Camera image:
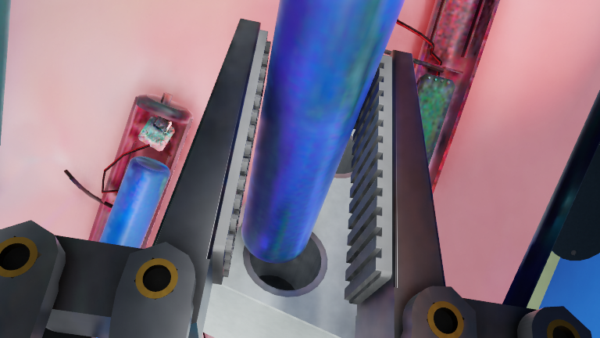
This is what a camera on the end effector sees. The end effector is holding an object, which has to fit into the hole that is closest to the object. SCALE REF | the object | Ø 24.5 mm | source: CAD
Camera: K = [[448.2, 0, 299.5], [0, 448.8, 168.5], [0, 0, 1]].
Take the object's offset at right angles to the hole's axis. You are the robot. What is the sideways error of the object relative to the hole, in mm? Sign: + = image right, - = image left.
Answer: -6 mm
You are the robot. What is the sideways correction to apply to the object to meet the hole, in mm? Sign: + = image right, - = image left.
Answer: +6 mm
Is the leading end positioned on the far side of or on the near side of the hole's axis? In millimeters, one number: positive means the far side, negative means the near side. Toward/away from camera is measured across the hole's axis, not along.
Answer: +6
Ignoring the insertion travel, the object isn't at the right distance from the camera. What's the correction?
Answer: Bring it closer to the camera.
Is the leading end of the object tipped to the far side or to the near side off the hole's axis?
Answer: Far side
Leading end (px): [274, 235]
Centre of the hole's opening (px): [285, 256]
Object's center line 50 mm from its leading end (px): [299, 146]
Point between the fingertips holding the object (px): [316, 79]
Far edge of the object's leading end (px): [283, 210]
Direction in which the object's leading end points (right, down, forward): [-0.19, 0.62, 0.76]
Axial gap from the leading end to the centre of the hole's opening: 2 mm
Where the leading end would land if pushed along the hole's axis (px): [273, 238]
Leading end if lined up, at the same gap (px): [287, 253]
